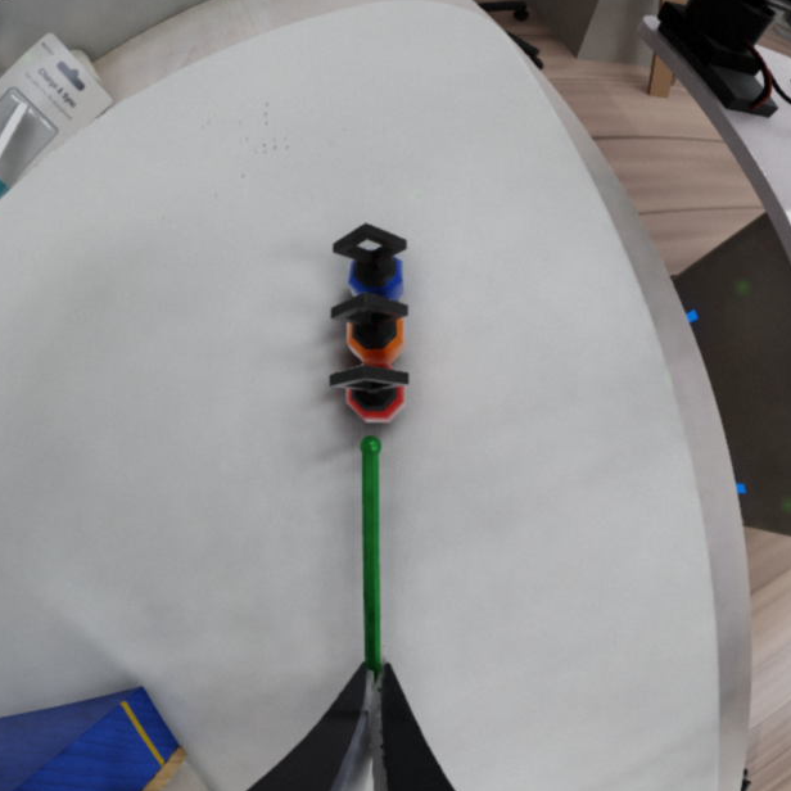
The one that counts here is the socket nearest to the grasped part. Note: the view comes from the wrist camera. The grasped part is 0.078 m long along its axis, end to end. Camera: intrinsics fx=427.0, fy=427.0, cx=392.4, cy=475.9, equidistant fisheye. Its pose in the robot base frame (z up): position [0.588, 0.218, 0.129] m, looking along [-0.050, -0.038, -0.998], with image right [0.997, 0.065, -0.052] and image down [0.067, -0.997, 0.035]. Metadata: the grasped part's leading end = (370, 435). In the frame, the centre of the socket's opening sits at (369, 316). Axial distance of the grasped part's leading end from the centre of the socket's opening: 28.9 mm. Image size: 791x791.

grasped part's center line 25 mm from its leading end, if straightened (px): (371, 537)
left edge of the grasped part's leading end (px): (360, 435)

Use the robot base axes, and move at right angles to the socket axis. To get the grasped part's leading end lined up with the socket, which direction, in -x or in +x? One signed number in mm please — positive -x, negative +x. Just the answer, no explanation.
0

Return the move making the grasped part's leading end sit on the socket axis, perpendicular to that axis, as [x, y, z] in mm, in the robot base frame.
[0.0, 0.0, 3.1]

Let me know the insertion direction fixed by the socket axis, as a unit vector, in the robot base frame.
[-0.07, 1.00, 0.00]

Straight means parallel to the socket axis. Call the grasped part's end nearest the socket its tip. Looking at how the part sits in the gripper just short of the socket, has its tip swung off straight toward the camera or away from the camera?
Its tip has swung 3° away from the camera.

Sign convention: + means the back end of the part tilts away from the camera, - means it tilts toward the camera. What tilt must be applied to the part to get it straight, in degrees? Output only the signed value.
+3
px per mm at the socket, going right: 4.1
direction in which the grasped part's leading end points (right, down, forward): [-0.01, -1.00, 0.02]

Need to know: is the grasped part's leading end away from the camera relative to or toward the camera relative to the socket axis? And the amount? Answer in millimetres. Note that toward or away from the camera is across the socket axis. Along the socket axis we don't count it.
away, 3 mm
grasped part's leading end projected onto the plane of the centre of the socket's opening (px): (370, 320)
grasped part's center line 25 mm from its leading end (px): (371, 538)
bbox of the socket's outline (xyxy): [344, 308, 393, 324]
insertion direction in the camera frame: [-0.01, -1.00, -0.03]

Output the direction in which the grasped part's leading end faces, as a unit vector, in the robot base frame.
[-0.07, 1.00, -0.05]

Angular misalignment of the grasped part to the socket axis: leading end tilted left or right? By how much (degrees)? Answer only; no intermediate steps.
0°
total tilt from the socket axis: 3°
